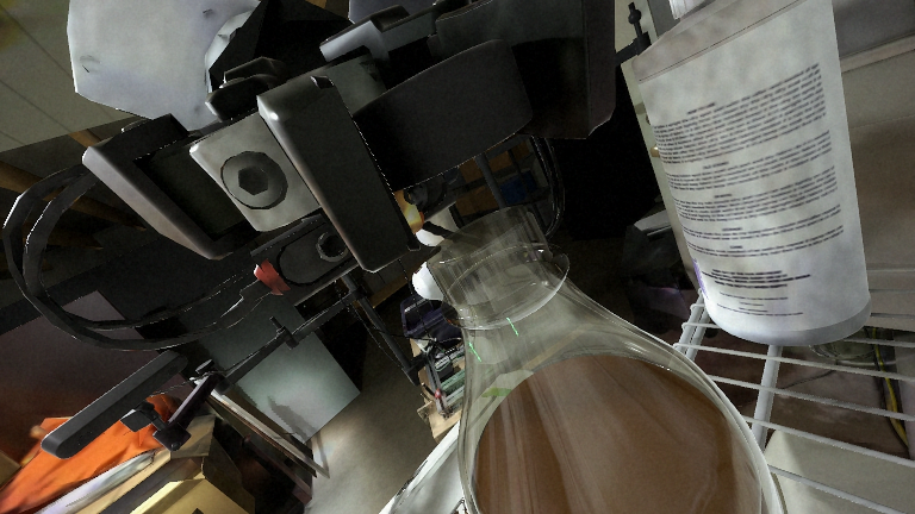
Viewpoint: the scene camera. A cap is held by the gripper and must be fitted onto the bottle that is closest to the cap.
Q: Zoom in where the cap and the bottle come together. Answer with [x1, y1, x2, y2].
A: [290, 0, 660, 370]
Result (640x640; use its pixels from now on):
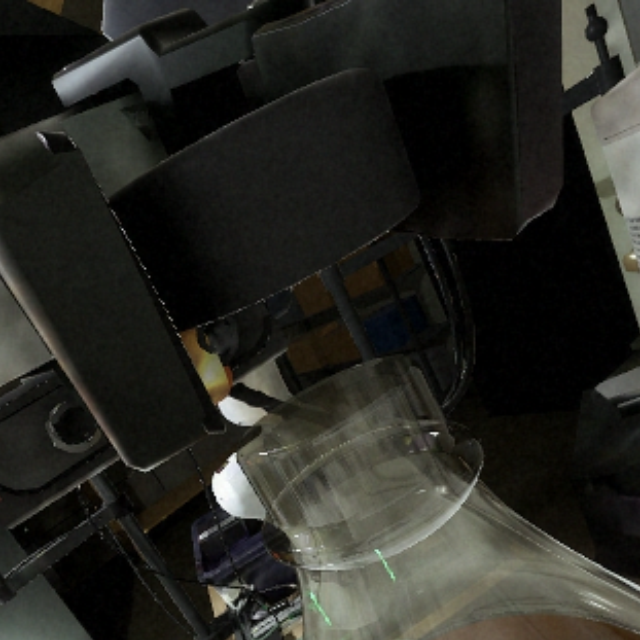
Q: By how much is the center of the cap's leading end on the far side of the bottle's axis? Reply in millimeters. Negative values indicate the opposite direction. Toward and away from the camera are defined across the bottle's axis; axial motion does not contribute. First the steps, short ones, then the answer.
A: Leading end at [277, 265], bottle at [320, 401]
Gap along the axis ≈ 15.8 mm
Pushed straight on, it lands at [345, 398]
Its miss has a component of 9.2 px towards the camera
Scale that way ≈ 2.1 px/mm
Offset = 9.2 / 2.1 = 4.4 mm
Answer: -4.4
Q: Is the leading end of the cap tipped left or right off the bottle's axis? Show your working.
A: Leading end at [277, 265]
10 mm back along its center line: [231, 165]
If it were straight, that would be at [228, 169]
The difference has a component of 4.2 px right
At about 10.55 px/mm, that's 4.2 / 10.55 = 0.4 mm
Its tail end leans asin(0.4 / 10) = 2° that way, so its leading end points left
Answer: Left
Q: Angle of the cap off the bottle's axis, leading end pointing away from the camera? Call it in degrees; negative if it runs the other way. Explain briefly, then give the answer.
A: Leading end at [277, 265]
10 mm back along its center line: [231, 165]
If it were straight, that would be at [228, 169]
The difference has a component of 3.4 px towards the camera
At about 2.32 px/mm, that's 3.4 / 2.32 = 1.5 mm
Its tail end leans asin(1.5 / 10) = 9° that way, so its leading end points away from the camera
Answer: 9
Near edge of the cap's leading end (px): [292, 287]
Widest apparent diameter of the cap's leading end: 308 px
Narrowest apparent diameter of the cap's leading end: 41 px
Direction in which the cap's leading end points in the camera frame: [0.42, 0.81, 0.42]
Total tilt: 9 degrees
